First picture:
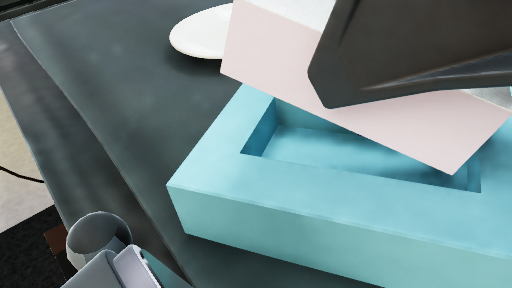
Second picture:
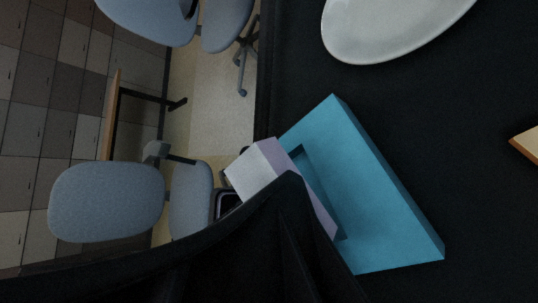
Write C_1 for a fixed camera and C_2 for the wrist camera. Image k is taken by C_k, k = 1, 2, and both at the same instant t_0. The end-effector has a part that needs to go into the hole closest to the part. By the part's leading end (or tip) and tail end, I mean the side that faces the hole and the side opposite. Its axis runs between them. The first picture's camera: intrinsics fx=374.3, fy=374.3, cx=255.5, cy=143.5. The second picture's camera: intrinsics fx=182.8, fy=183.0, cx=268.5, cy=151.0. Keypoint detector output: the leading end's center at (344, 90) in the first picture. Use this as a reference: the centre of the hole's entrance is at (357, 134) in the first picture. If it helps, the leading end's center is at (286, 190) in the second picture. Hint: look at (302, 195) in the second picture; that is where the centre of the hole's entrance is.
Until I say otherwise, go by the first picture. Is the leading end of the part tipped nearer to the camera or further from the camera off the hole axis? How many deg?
3.5° further
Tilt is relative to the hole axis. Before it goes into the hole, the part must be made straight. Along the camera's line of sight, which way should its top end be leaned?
Away from the camera
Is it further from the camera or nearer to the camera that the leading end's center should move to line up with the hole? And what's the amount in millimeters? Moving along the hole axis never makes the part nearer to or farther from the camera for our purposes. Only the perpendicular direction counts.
0.8 mm nearer
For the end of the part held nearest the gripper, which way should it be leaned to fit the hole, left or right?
left
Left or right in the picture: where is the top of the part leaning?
Right
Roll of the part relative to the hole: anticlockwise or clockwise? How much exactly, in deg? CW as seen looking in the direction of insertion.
0.1° clockwise
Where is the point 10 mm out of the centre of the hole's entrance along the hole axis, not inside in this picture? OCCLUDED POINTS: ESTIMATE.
(358, 109)
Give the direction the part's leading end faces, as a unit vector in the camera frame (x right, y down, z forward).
[-0.22, 0.66, 0.72]
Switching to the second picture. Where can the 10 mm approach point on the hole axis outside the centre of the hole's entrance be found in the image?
(294, 196)
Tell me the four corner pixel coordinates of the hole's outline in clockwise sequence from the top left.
(271, 165), (301, 143), (348, 238), (303, 252)
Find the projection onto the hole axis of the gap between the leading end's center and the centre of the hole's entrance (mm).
16.8
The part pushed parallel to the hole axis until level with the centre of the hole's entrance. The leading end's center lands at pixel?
(300, 189)
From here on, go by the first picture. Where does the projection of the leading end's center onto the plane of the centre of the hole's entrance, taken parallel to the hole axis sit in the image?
(343, 132)
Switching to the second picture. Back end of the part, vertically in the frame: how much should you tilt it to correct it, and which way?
20.4°, up
